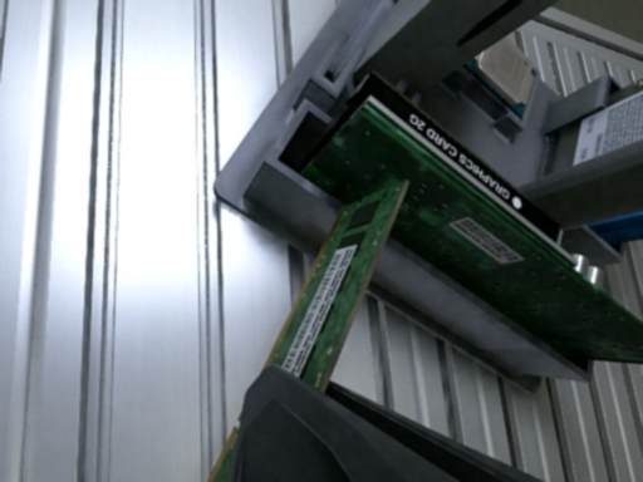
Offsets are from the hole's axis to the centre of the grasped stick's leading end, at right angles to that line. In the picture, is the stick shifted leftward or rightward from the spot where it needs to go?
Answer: It's shifted leftward.

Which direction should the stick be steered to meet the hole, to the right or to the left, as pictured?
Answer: It should be steered to the right.

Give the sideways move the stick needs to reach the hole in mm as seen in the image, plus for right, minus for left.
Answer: +12.9 mm

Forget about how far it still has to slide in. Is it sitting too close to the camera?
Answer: No

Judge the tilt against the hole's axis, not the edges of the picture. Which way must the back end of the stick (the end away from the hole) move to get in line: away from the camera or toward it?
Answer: Away from the camera

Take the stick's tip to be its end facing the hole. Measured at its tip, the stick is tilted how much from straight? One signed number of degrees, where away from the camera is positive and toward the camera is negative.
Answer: +2°

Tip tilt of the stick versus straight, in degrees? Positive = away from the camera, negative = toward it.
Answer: +2°
